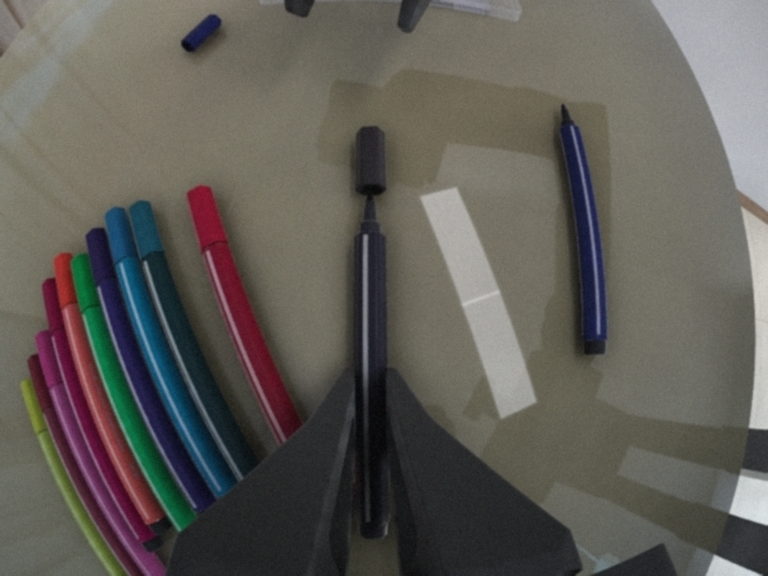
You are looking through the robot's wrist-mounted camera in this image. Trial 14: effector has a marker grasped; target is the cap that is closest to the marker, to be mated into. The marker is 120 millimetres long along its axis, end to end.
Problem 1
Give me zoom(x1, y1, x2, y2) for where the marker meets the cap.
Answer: zoom(300, 170, 440, 310)
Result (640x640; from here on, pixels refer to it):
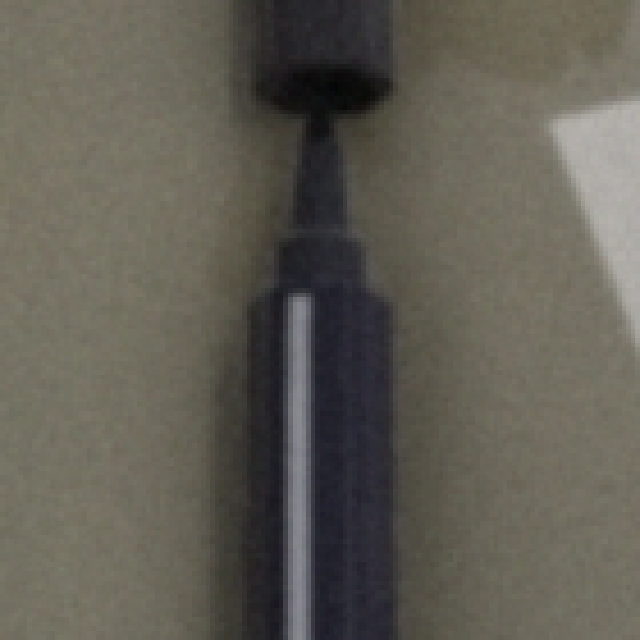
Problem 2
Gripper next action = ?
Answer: It's lined up and straight, so slide it straight in.
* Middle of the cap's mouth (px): (324, 91)
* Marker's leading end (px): (320, 97)
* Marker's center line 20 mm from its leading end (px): (319, 333)
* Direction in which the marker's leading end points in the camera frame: [-0.01, -0.97, 0.22]
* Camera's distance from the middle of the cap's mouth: 12.6 cm
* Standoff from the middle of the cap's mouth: 0.9 mm
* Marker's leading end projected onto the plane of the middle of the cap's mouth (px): (320, 87)
